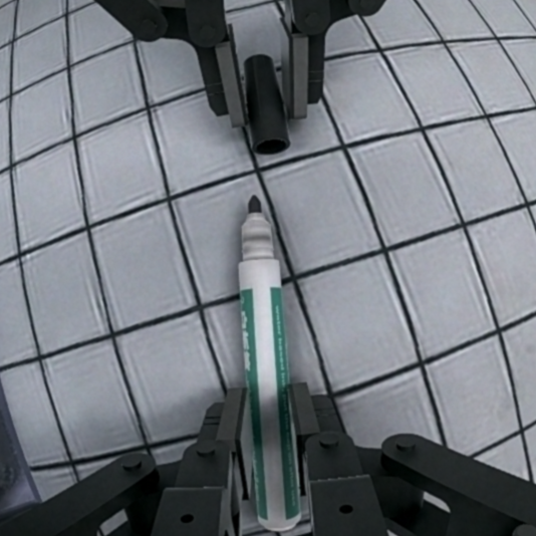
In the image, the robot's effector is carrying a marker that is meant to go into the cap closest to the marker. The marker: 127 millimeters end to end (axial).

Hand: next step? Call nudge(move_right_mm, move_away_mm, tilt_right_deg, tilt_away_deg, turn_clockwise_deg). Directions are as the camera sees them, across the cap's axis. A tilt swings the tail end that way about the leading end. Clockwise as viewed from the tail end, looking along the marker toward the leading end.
nudge(9.2, 1.0, 3, -1, 0)
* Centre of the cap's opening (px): (271, 146)
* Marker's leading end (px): (253, 195)
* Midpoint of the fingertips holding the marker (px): (270, 418)
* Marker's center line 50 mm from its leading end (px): (263, 328)
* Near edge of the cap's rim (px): (270, 139)
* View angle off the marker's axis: 71°
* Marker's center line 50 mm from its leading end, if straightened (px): (271, 327)
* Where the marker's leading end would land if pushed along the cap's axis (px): (247, 148)
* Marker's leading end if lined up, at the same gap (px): (278, 192)
